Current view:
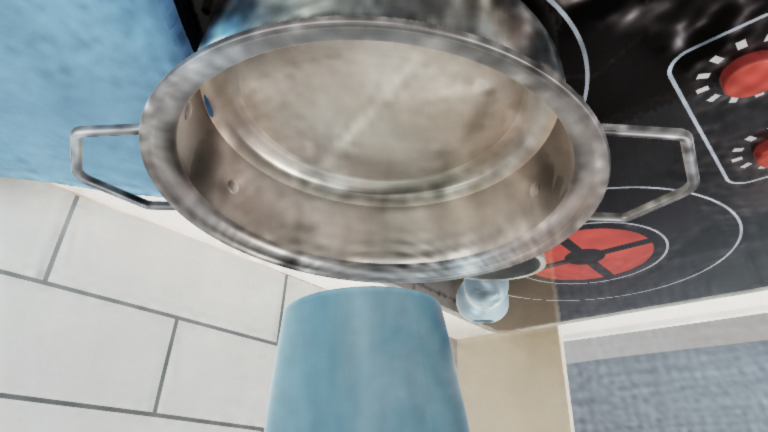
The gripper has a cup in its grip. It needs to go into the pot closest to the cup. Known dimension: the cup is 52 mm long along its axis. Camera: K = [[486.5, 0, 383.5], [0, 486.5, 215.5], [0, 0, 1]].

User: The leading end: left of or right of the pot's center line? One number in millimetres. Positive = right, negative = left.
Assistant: 0.9
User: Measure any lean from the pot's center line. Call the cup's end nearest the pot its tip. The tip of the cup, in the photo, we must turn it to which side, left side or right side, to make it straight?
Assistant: right
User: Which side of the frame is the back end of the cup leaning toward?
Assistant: Right
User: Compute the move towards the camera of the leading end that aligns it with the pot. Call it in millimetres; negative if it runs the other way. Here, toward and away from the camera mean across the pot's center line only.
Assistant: 0.6
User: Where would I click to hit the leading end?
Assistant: (362, 313)
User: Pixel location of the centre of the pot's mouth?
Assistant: (367, 198)
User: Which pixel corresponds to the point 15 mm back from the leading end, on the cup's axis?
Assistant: (365, 390)
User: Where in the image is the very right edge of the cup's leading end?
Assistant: (440, 310)
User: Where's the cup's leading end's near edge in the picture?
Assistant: (365, 285)
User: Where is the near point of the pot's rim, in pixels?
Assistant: (379, 31)
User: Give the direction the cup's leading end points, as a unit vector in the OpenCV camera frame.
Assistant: [-0.06, -0.88, 0.48]
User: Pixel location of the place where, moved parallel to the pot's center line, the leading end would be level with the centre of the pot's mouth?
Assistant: (371, 200)
